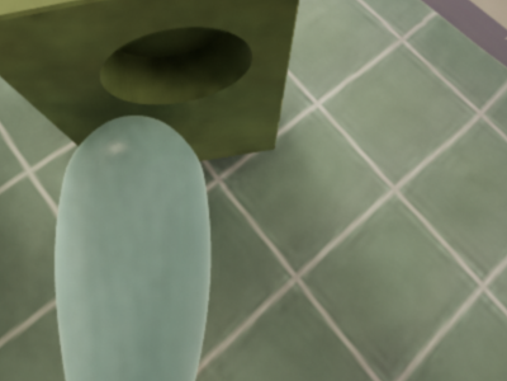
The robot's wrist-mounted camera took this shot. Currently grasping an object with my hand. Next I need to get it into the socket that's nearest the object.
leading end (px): (136, 118)
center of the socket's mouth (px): (174, 71)
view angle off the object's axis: 73 degrees
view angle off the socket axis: 62 degrees
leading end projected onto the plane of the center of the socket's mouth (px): (134, 105)
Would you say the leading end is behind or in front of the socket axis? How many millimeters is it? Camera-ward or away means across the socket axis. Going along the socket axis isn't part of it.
behind, 14 mm
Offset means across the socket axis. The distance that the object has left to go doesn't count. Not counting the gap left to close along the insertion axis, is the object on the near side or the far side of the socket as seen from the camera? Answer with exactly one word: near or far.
far
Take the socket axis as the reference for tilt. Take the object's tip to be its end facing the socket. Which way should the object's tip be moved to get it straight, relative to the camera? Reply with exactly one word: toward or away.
away
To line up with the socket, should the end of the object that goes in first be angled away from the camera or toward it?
away
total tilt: 9 degrees
